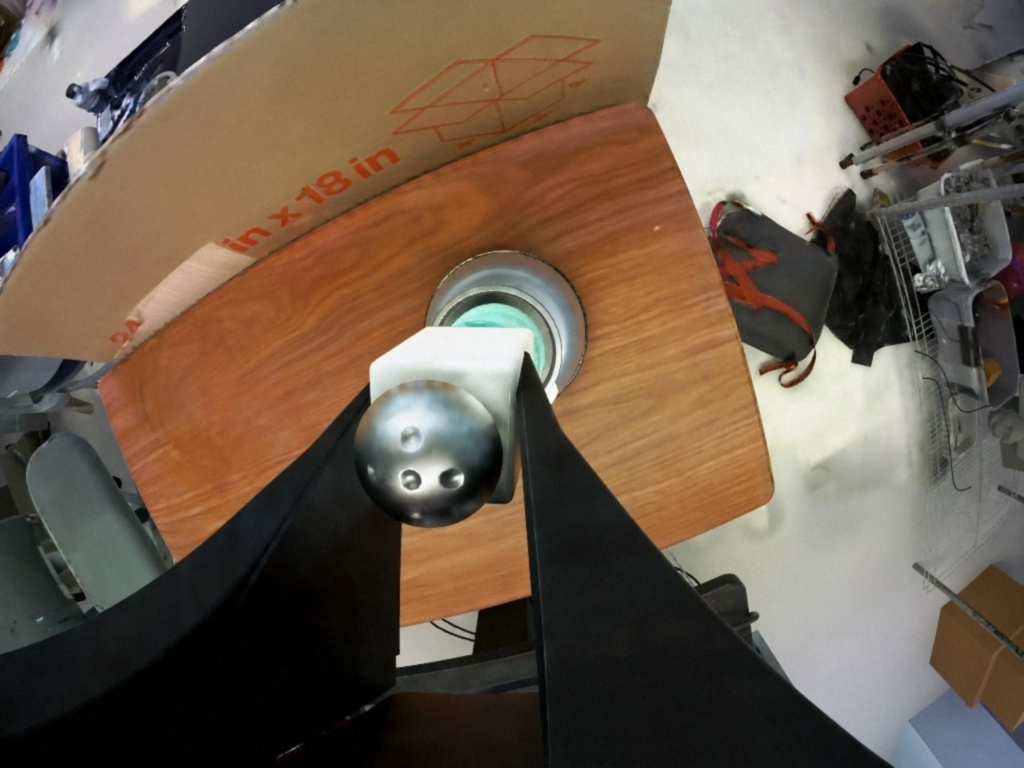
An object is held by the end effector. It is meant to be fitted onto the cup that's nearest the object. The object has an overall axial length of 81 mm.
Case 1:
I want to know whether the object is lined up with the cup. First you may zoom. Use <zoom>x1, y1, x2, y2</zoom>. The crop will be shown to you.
<zoom>370, 280, 600, 510</zoom>
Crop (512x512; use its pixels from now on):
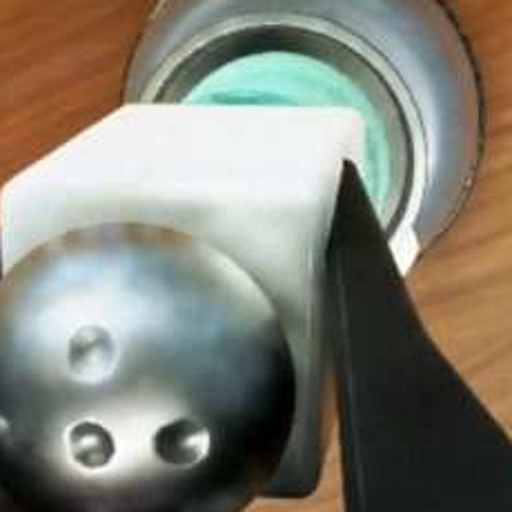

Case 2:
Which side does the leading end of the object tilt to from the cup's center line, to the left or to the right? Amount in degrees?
right, 1°

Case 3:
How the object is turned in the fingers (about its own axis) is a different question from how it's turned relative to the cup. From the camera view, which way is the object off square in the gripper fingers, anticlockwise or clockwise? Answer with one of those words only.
clockwise

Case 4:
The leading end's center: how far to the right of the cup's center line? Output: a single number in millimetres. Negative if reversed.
+0.4

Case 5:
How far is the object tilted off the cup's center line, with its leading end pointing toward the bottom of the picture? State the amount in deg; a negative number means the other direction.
-1

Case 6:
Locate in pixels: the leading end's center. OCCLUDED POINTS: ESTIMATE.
(240, 225)

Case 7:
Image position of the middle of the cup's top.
(241, 218)

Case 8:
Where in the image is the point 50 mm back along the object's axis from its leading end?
(174, 320)

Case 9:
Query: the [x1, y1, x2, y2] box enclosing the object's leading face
[121, 102, 365, 345]

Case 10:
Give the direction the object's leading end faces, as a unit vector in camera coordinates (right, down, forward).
[0.05, -0.19, 0.98]

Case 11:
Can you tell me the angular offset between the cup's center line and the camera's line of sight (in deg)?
12°

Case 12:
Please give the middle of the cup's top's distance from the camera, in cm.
15.1 cm

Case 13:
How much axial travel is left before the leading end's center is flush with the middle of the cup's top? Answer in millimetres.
Hard to tell when looking along the axis: probably 0 to 16 mm. A look from the side would settle it.

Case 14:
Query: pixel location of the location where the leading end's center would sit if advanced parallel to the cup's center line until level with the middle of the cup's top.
(243, 219)

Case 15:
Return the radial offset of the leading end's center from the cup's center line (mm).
0.4 mm
